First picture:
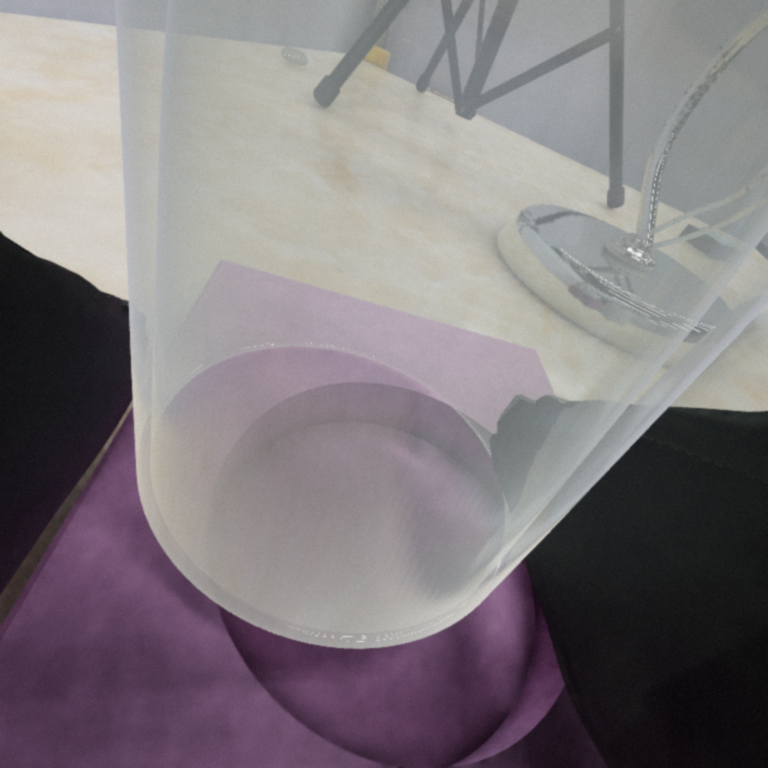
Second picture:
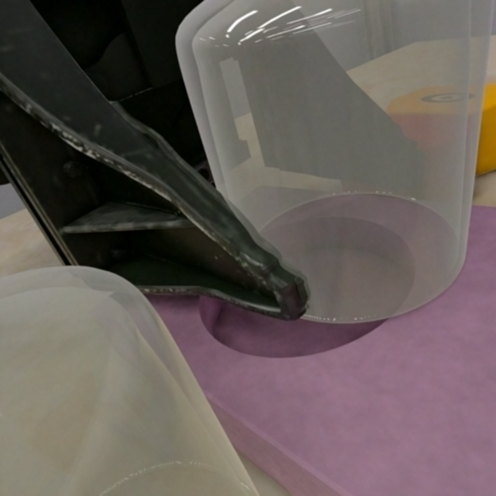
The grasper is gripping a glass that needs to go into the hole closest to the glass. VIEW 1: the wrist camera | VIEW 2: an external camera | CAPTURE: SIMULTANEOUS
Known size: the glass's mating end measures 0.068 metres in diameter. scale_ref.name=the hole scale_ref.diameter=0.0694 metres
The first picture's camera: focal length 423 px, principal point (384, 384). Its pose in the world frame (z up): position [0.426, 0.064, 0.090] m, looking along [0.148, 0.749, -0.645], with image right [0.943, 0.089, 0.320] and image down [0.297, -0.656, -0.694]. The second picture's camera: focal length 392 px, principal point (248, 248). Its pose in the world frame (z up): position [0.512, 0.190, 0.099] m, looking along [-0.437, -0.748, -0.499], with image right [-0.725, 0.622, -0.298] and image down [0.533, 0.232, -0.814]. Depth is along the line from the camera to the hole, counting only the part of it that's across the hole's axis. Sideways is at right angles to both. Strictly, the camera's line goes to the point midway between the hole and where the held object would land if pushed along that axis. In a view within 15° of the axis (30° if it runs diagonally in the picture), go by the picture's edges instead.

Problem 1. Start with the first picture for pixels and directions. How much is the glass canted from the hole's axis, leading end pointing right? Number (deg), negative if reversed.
+3
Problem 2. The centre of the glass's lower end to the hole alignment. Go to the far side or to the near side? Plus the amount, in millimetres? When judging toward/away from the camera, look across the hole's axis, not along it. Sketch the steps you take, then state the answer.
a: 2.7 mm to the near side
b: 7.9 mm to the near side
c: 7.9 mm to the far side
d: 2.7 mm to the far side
The first picture: leading end at (345, 449), hole at (409, 516)
The second picture: leading end at (344, 244), hole at (299, 273)
Let g be the gap along the axis, d the offset away from the first picture's camera, and s the offset to the right in the first picture
s ≈ -16.4 mm
In the first picture it looks 2.3 mm out along the axis: 0.59 g + 0.79 d + 0.13 s = 2.3
In the second picture it looks 4.8 mm out along the axis: 0.81 g - 0.55 d - 0.19 s = 4.8
Solving: g = 3.9 mm, d = 2.7 mm
Final answer: a
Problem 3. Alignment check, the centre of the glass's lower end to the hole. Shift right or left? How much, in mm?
Right, 16.4 mm
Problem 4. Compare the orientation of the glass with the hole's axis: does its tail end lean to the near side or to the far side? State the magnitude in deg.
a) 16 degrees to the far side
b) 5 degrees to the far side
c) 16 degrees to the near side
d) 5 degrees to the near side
b
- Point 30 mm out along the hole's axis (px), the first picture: (486, 410)
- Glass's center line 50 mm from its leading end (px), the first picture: (452, 170)
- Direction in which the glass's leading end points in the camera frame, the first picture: [-0.31, 0.76, 0.57]
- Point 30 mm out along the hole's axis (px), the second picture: (275, 191)
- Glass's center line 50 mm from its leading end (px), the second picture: (328, 83)
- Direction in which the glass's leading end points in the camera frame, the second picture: [0.22, 0.80, 0.56]
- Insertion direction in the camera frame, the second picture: [0.30, 0.81, 0.50]
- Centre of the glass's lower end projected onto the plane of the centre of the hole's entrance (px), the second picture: (347, 254)
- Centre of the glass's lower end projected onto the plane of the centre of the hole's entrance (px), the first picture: (340, 461)
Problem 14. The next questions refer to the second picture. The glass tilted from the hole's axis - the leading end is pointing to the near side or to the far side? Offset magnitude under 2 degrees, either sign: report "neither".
Far side
